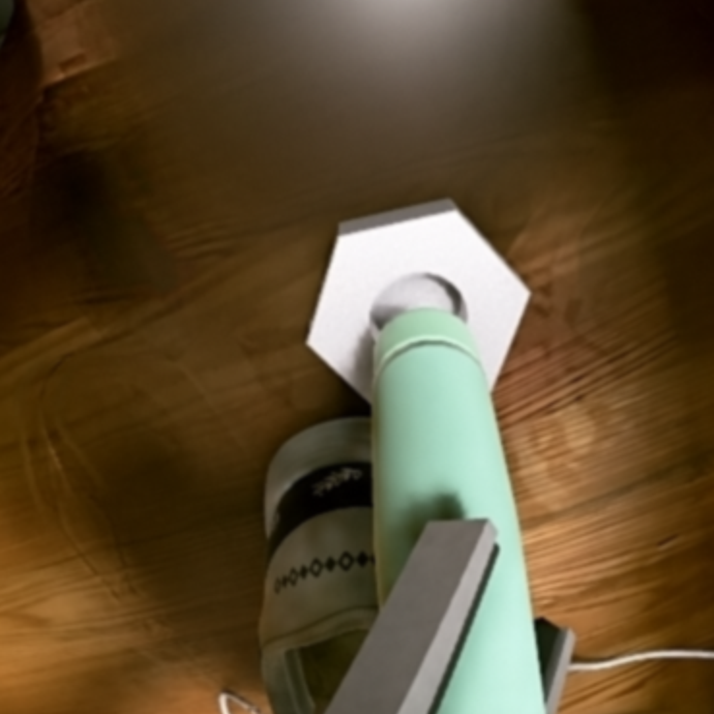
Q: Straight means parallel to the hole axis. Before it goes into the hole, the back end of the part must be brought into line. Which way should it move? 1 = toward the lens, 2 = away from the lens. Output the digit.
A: 1
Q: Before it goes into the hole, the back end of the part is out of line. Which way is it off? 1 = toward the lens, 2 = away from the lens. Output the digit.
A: 2
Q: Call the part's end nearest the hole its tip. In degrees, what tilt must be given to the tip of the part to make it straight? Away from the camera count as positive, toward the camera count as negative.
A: +3°
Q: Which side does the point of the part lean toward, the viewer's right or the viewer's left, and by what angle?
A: The viewer's right, 3°
